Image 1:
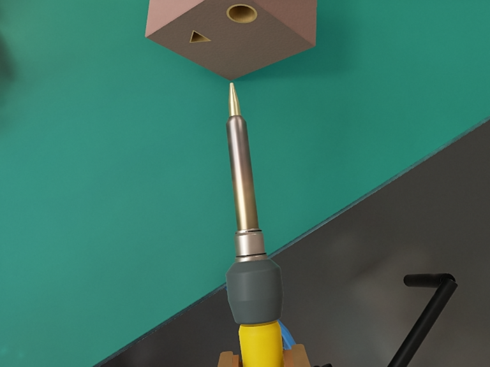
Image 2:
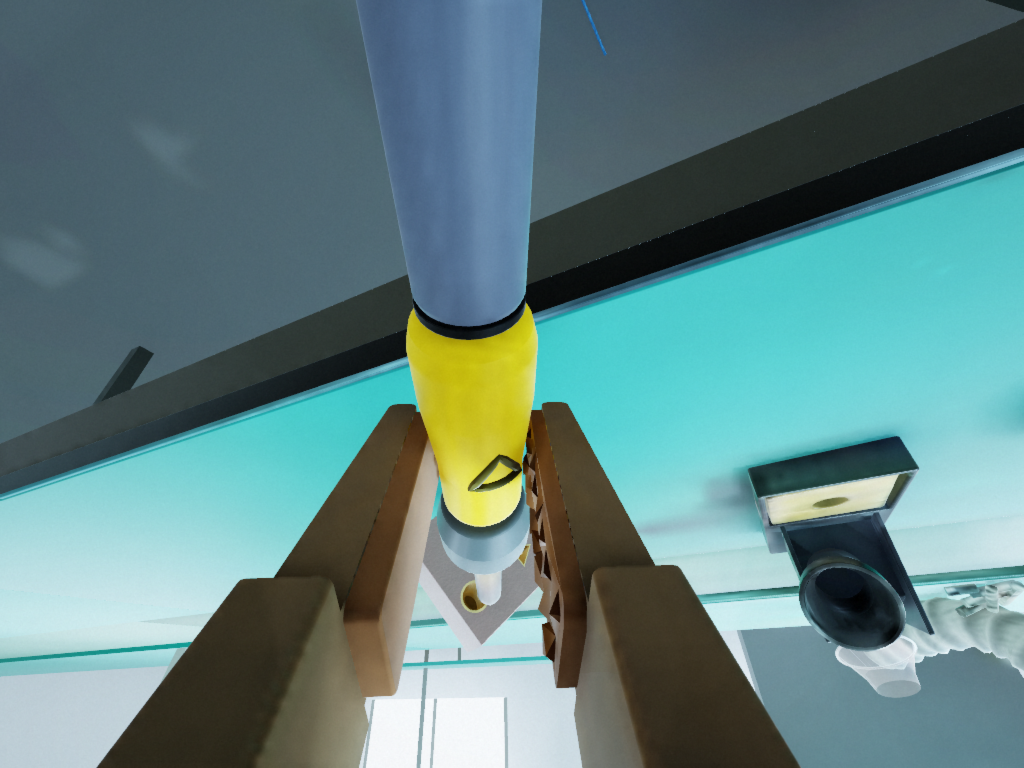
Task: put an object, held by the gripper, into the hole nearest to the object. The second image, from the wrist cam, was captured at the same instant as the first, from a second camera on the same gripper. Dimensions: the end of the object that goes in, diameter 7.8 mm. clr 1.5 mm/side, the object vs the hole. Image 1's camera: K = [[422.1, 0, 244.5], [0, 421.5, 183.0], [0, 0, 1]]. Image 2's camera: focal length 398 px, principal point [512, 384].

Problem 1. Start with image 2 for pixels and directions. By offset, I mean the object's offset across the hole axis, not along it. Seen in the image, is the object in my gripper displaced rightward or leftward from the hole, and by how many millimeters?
Rightward, 1.4 mm

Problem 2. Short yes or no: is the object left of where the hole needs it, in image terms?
No

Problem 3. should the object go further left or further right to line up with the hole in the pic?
further left

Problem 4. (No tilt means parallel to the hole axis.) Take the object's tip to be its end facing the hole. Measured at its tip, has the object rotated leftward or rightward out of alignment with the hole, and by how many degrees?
Rightward, 10°

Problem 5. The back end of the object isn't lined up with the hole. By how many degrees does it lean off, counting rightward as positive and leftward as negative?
-10°

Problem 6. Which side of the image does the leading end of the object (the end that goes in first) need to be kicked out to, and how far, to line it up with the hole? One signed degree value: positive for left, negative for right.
10°

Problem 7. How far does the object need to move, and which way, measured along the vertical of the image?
7.4 mm toward the top

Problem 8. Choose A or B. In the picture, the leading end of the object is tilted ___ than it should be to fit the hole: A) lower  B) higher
A

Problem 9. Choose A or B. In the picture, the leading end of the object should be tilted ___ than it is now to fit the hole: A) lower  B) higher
B

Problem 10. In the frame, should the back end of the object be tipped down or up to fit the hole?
down
